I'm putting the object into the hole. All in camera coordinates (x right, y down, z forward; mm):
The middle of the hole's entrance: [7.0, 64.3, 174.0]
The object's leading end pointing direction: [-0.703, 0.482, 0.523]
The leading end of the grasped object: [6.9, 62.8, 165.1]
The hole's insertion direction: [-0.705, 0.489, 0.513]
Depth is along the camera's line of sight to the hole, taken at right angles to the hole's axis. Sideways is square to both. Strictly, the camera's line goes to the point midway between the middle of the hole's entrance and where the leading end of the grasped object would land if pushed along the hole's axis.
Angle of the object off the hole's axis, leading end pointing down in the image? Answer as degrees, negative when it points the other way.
0
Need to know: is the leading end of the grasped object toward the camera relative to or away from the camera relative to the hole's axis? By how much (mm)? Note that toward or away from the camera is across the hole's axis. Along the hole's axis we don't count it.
toward, 7.2 mm
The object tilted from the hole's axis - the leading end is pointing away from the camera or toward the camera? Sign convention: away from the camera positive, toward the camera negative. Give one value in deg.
0
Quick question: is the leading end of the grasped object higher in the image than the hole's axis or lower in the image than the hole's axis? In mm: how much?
lower, 1.7 mm
